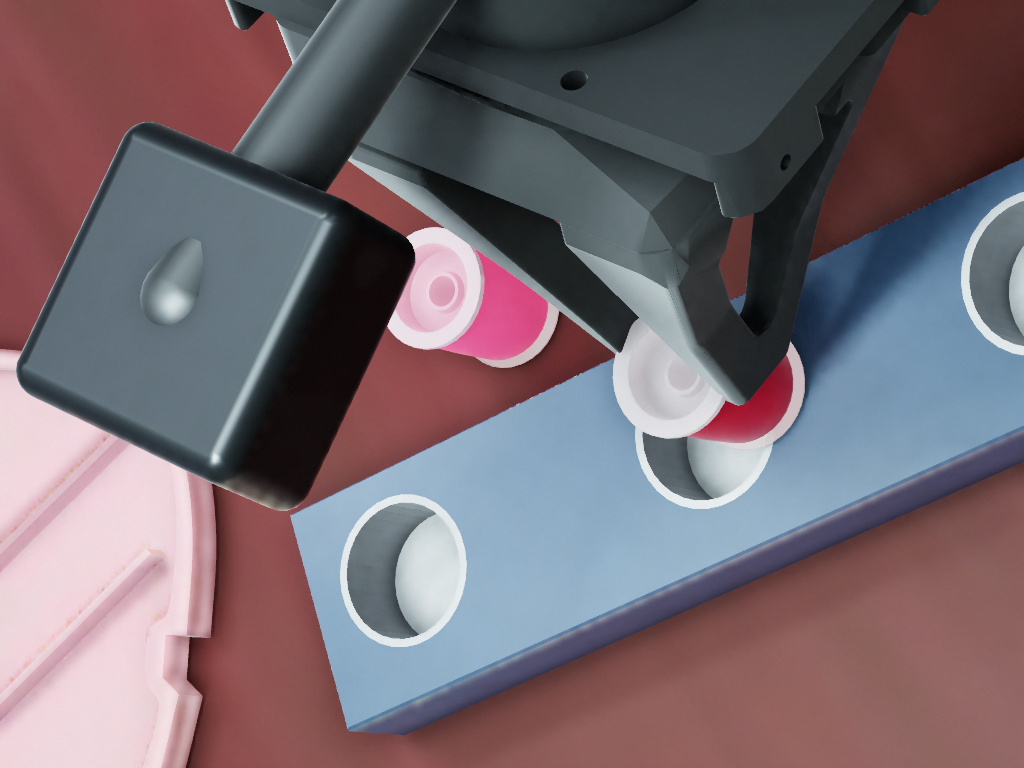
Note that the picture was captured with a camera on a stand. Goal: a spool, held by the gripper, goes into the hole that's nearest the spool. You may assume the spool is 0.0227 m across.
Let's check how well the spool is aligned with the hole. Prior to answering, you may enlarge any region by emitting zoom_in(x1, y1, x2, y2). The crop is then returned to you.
zoom_in(560, 190, 950, 580)
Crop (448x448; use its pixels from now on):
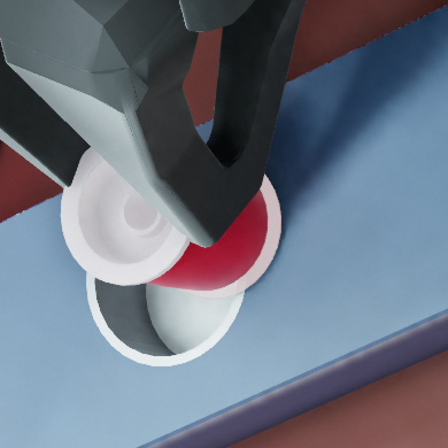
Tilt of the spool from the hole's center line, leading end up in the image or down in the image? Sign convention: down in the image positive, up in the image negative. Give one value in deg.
-1.7
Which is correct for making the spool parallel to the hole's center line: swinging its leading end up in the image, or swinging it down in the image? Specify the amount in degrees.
Down, 1.7°
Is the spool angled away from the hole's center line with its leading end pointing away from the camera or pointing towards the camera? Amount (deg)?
Away, 0.5°
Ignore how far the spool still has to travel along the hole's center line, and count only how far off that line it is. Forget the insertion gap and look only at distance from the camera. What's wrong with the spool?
Too close to the camera.
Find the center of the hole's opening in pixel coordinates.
(165, 274)
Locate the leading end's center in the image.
(217, 225)
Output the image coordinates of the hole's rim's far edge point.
(97, 257)
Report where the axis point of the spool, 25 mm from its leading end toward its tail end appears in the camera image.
(135, 209)
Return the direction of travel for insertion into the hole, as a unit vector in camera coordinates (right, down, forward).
[0.54, 0.13, 0.83]
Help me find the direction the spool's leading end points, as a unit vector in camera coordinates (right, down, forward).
[0.54, 0.09, 0.84]
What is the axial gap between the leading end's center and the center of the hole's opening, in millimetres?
1.4 mm
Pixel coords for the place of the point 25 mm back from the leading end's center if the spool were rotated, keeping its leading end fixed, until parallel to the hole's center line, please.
(135, 204)
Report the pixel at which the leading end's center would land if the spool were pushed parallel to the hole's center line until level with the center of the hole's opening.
(221, 226)
